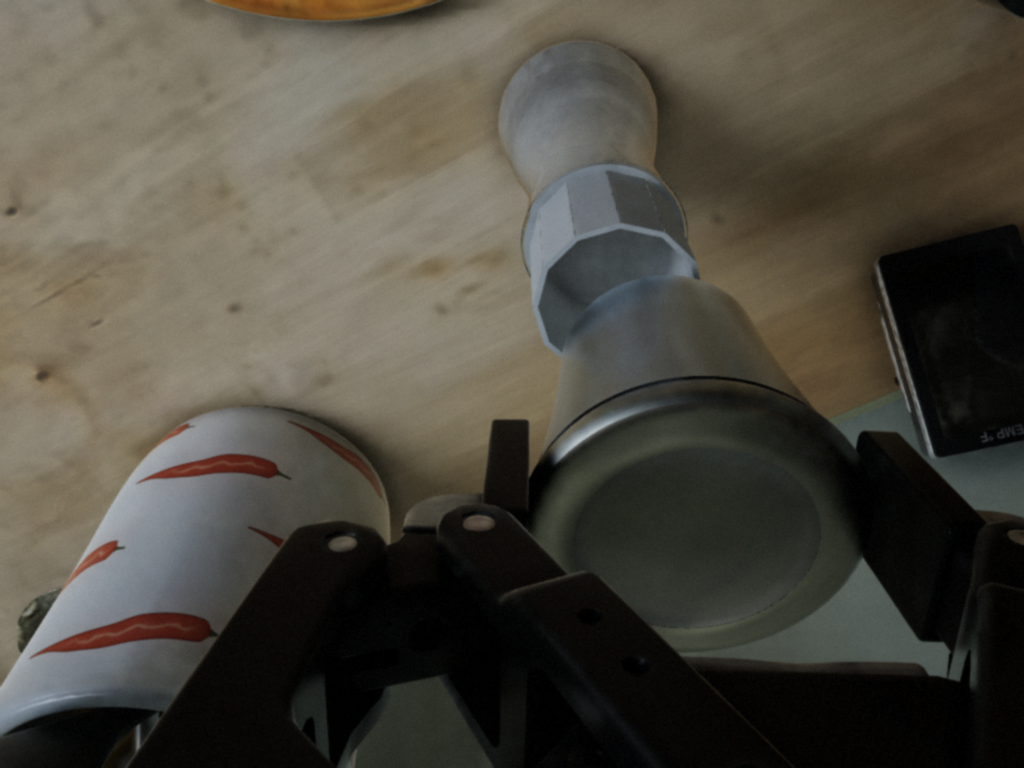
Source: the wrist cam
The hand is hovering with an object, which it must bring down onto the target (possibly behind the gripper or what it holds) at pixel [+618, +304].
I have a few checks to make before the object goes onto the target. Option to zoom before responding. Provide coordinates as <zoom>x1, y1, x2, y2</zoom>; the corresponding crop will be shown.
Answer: <zoom>450, 10, 1010, 570</zoom>
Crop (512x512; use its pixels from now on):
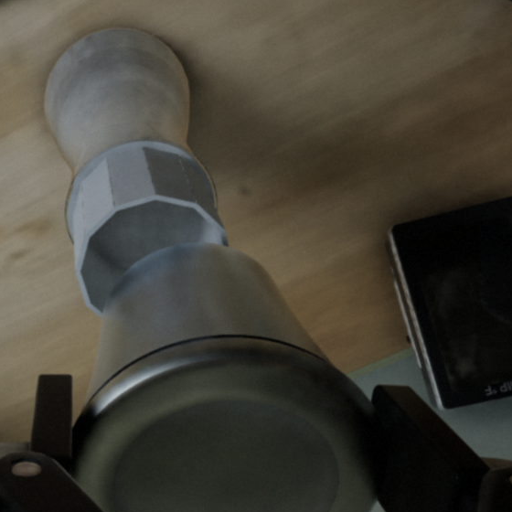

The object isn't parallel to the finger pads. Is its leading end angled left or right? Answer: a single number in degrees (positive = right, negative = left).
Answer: 1

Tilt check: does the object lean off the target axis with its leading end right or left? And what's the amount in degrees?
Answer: 3 deg right

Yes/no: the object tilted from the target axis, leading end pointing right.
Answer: Yes

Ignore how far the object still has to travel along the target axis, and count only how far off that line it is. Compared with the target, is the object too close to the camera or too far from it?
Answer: Too far

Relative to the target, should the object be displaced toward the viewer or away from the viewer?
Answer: Toward the viewer

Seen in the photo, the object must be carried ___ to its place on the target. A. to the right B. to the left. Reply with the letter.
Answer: B

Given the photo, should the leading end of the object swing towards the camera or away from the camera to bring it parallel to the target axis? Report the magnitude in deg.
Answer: 1 deg away

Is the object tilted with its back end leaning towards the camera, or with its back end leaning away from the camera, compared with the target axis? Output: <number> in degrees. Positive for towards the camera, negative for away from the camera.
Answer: -1

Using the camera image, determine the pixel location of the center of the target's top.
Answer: (154, 269)

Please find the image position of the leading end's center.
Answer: (191, 322)

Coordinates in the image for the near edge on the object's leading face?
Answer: (172, 244)

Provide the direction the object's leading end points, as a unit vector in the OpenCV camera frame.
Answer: [0.04, -0.55, 0.84]

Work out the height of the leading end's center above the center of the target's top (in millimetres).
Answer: 10

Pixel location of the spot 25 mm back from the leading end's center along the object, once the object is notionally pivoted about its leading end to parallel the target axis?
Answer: (206, 375)

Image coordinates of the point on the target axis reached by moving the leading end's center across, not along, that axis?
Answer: (158, 286)

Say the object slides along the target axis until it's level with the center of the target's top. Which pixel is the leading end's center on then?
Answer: (186, 305)
